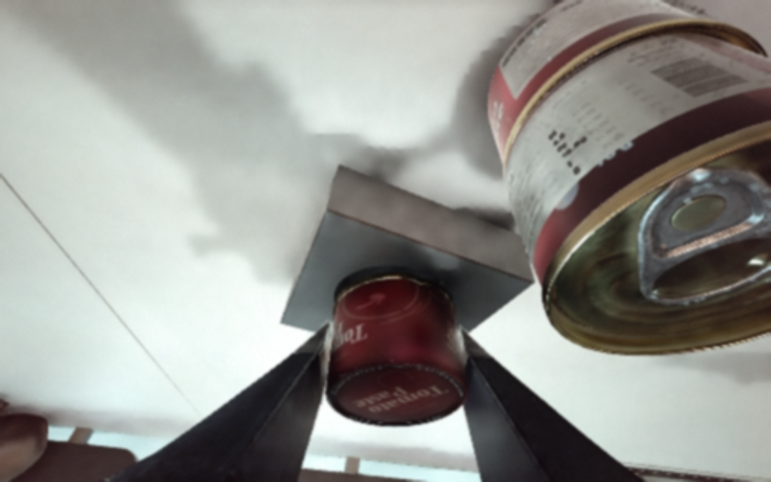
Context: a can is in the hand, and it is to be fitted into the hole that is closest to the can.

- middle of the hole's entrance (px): (393, 304)
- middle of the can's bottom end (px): (394, 312)
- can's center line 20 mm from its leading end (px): (395, 352)
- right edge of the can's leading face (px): (453, 313)
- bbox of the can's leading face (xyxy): [333, 270, 454, 346]
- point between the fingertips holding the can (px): (396, 331)
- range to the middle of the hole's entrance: 15.7 cm
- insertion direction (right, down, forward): [0.06, -0.72, 0.69]
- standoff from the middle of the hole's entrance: 4.6 mm
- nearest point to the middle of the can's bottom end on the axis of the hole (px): (392, 312)
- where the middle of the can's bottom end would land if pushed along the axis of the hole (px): (394, 304)

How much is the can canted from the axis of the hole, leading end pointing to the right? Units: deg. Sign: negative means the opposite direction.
-4

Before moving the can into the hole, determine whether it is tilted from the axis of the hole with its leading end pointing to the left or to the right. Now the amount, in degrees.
4 degrees left

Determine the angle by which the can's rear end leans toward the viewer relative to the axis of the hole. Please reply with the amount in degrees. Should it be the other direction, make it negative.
6

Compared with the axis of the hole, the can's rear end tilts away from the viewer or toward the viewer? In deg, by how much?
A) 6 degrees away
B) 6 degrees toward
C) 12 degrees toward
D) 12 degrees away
B
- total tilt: 7 degrees
